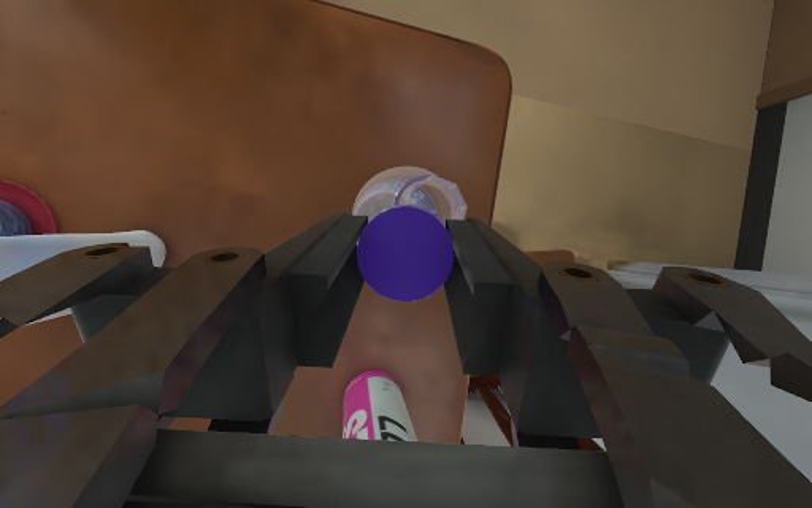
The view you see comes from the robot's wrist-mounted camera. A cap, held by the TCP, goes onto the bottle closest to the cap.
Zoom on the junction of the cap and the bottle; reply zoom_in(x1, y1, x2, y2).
zoom_in(260, 150, 490, 380)
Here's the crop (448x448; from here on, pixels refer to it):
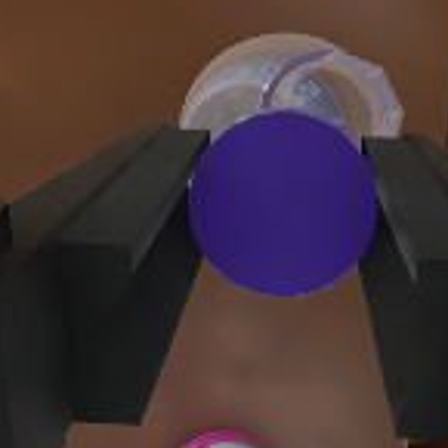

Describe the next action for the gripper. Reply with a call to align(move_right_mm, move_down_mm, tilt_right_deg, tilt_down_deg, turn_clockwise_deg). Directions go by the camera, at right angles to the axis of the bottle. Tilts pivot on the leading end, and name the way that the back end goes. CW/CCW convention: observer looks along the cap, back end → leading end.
align(14.1, -15.8, 12, -8, 0)
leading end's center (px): (283, 196)
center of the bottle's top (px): (341, 117)
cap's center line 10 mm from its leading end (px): (282, 206)
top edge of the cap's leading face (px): (283, 107)
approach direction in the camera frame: [-0.19, -0.05, 0.98]
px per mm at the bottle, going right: 4.7
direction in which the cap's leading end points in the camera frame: [0.02, -0.18, 0.98]
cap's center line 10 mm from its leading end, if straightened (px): (294, 198)
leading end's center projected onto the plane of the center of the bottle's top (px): (274, 194)
